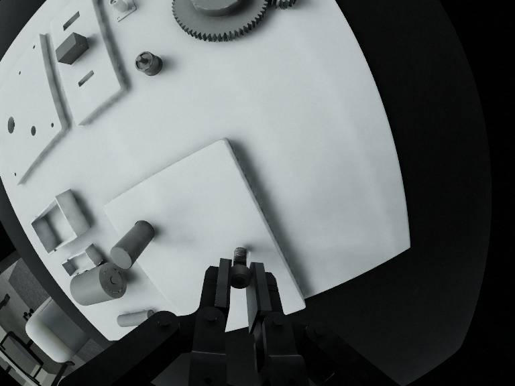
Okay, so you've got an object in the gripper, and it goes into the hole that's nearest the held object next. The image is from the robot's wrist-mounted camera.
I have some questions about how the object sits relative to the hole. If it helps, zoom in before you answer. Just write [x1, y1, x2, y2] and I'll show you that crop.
[190, 200, 290, 300]
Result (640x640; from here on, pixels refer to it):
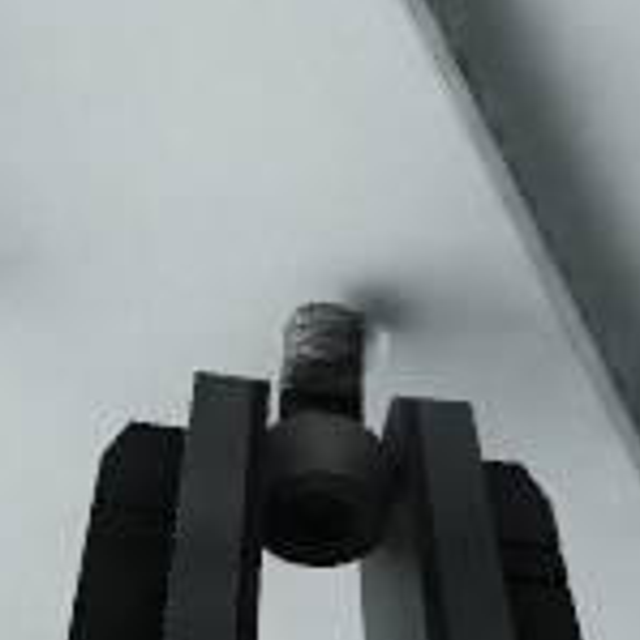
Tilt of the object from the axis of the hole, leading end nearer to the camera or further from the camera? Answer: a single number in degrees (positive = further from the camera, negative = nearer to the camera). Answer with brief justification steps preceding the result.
If it were straight, the object would be seen about 33° from end-on
It's seen about 38° from end-on
Its back end leans 38 - 33 = 5° further from the camera, so its leading end points nearer to the camera
=> -5
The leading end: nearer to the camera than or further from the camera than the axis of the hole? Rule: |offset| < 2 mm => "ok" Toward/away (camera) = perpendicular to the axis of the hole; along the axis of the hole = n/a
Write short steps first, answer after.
Leading end at [323, 330], hole at [345, 345]
Gap along the axis ≈ 4.6 mm
Pushed straight in, it lands at [325, 307]
Its miss has a component of 36.7 px nearer to the camera
Scale that way ≈ 7.73 px/mm
Offset = 36.7 / 7.73 = 4.7 mm
=> nearer
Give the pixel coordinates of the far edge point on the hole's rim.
[342, 379]
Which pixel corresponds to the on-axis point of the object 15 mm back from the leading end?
[320, 424]
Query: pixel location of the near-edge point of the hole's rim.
[347, 310]
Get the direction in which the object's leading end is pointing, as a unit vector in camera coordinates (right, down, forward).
[-0.05, -0.38, 0.92]
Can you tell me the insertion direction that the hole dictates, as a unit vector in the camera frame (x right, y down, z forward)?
[-0.03, -0.30, 0.95]
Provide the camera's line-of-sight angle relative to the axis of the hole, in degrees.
33
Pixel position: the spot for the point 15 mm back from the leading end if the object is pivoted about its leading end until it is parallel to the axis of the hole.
[316, 414]
